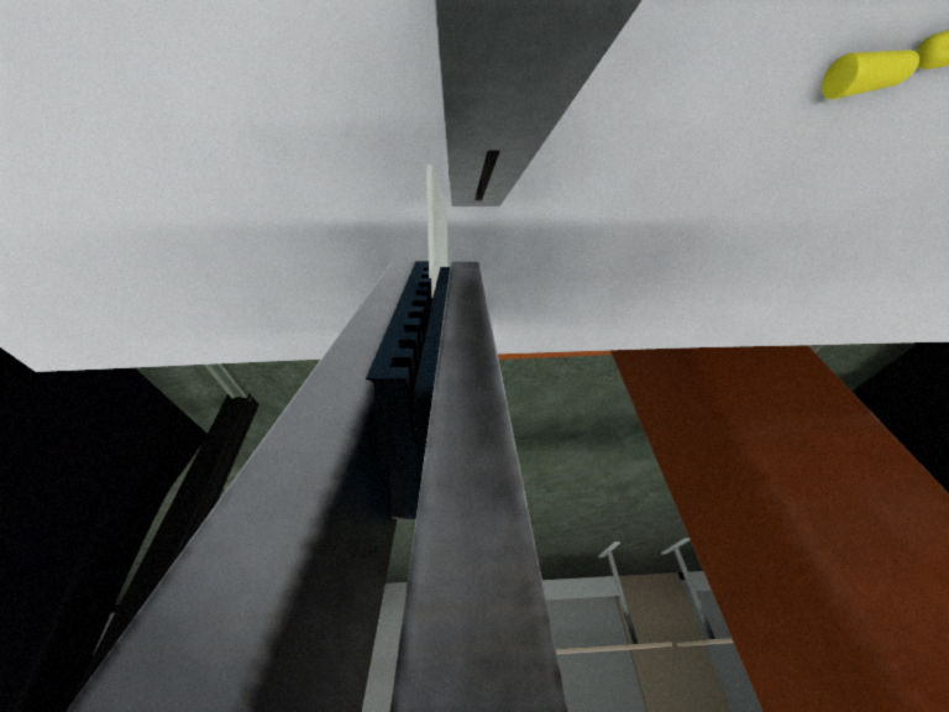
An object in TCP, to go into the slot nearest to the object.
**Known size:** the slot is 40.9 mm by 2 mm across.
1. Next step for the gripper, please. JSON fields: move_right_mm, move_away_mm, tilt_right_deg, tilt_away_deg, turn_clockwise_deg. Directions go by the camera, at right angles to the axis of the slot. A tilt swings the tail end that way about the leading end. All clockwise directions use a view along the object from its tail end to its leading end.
{"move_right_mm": 9.6, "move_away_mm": -2.2, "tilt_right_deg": 1, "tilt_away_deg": -1, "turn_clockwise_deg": 2}
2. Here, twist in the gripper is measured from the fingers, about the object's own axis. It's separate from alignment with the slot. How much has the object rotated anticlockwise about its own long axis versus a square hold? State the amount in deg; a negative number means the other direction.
0.2
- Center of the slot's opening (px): [483, 182]
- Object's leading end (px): [439, 189]
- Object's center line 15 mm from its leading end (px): [440, 260]
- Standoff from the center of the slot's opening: 0.9 mm
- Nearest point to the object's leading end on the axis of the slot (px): [483, 186]
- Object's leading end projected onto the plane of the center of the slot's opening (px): [439, 185]
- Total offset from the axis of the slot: 9.9 mm
